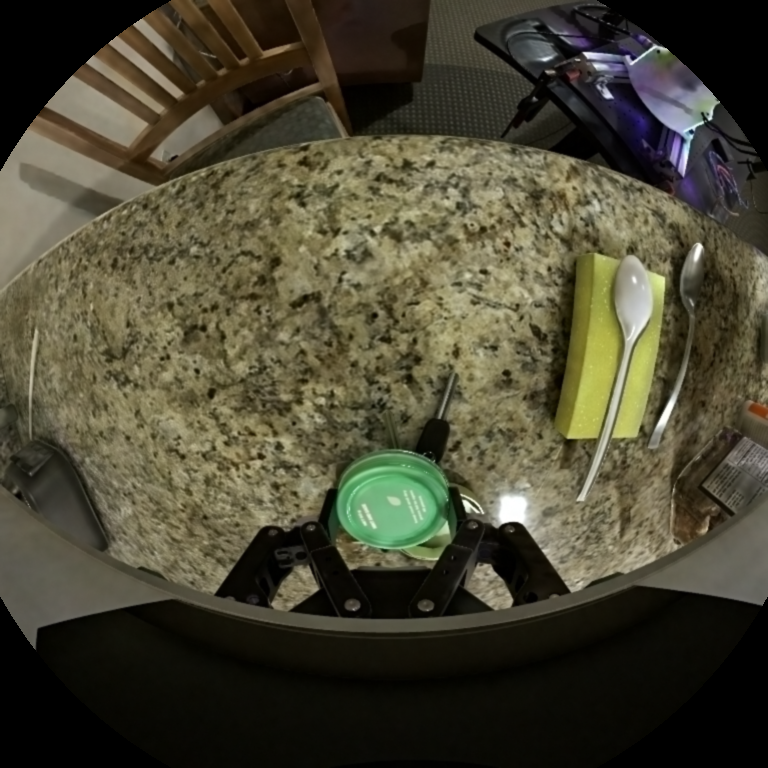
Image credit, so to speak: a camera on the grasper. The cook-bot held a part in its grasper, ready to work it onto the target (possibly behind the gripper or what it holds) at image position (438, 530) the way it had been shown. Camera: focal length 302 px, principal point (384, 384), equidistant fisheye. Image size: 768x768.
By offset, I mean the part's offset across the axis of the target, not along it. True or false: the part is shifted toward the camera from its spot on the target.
True

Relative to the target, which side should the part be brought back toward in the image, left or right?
Right

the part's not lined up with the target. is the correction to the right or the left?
to the right
